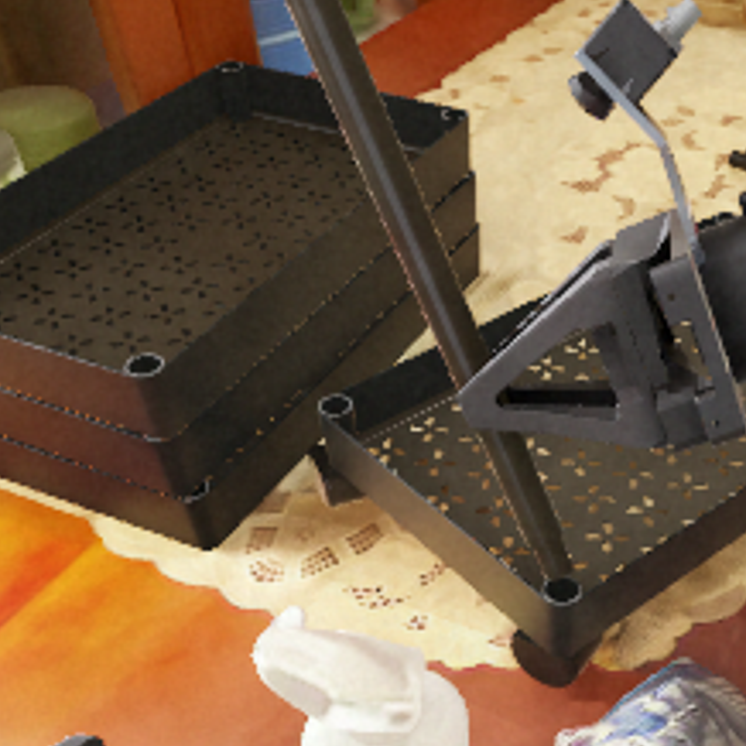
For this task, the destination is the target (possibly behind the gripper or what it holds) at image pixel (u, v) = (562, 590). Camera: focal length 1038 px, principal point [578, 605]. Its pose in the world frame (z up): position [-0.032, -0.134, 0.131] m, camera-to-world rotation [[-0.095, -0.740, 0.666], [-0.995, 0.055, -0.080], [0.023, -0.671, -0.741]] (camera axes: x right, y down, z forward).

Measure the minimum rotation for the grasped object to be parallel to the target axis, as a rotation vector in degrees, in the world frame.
[20, -20, 0]
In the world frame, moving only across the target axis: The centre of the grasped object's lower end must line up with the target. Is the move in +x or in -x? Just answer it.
-x
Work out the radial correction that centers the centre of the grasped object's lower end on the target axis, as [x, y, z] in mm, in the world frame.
[-7.0, -0.2, 0.0]
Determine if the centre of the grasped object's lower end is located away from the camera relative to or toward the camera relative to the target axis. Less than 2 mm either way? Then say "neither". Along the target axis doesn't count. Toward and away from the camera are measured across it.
away
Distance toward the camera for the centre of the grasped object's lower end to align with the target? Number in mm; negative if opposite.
7.0
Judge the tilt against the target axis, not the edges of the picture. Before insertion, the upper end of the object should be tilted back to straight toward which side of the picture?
Right
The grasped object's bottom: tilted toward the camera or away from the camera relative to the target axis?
toward
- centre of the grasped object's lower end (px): [560, 572]
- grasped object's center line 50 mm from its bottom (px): [515, 469]
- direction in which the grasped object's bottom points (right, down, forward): [0.35, 0.82, 0.45]
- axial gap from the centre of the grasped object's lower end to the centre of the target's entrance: 3.6 mm
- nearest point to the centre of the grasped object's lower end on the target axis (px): [562, 584]
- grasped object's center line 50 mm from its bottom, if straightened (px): [561, 483]
